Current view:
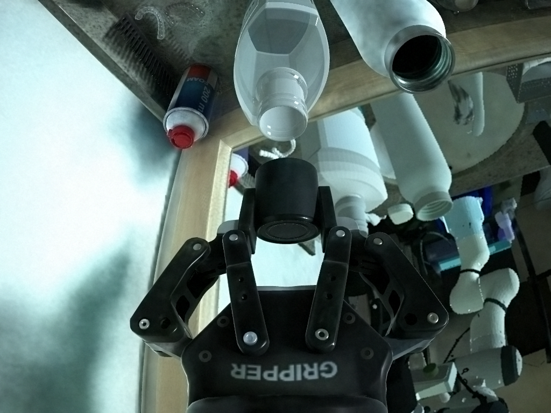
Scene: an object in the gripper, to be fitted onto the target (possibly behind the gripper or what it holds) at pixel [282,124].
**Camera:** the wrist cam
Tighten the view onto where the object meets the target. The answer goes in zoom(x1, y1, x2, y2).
zoom(160, 40, 380, 260)
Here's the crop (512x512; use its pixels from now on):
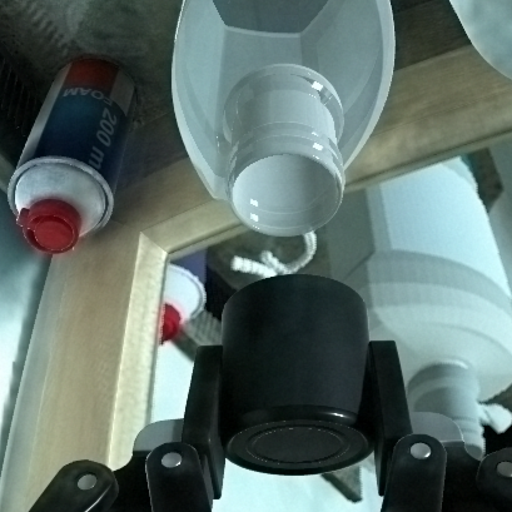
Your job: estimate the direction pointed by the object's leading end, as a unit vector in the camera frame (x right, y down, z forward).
[0.00, -0.88, 0.47]
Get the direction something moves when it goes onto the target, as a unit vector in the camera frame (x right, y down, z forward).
[-0.01, -0.84, 0.54]
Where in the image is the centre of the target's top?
(285, 196)
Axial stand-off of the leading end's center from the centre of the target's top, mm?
33 mm
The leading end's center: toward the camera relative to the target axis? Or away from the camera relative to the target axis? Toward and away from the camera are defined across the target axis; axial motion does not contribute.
Away
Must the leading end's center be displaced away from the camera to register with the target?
No
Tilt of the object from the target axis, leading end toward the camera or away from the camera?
Toward
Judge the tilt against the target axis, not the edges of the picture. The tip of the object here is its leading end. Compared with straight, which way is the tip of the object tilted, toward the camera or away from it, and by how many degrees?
Toward the camera, 4.7°
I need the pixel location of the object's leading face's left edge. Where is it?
(222, 318)
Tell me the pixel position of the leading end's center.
(294, 316)
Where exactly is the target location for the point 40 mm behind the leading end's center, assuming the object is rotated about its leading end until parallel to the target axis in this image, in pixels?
(299, 441)
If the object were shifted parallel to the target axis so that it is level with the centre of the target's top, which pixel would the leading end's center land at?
(291, 236)
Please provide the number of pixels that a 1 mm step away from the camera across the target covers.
2.5
